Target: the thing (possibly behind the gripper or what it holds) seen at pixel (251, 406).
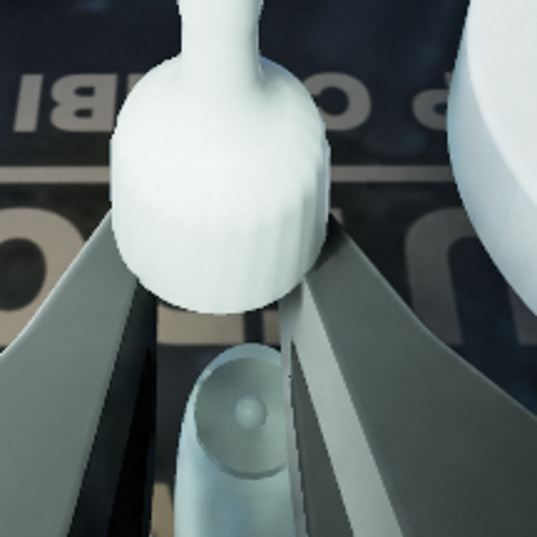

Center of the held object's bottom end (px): [219, 216]
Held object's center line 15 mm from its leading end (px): [219, 102]
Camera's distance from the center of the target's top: 14.1 cm
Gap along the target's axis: 48.1 mm
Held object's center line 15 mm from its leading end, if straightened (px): [220, 107]
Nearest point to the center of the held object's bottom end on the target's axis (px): [264, 171]

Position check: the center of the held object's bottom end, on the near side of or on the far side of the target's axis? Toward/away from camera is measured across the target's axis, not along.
Near side

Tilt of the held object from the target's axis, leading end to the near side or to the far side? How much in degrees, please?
1.7 degrees to the near side

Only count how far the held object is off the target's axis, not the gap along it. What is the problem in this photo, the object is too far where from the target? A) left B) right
A

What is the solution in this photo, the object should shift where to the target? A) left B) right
B
